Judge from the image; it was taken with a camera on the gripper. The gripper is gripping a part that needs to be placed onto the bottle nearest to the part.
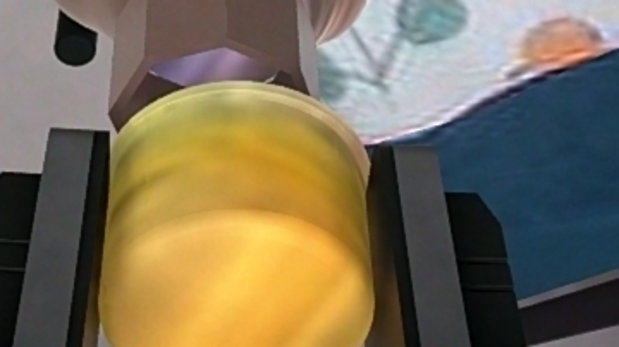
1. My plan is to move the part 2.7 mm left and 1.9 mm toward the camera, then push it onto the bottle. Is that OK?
Yes. It's already straight, so go ahead.

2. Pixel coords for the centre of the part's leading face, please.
x=237, y=182

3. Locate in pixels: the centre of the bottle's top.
x=215, y=120

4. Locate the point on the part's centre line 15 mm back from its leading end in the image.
x=237, y=273

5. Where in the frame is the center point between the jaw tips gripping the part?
x=239, y=229

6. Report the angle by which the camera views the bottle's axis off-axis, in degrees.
42 deg

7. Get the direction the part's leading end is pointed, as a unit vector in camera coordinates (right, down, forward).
[-0.03, -0.62, 0.79]

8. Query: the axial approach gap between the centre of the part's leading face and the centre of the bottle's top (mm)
9.2 mm

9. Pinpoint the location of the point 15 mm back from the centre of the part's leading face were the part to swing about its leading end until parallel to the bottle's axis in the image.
x=238, y=274

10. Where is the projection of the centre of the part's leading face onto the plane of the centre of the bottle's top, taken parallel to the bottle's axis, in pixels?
x=237, y=131
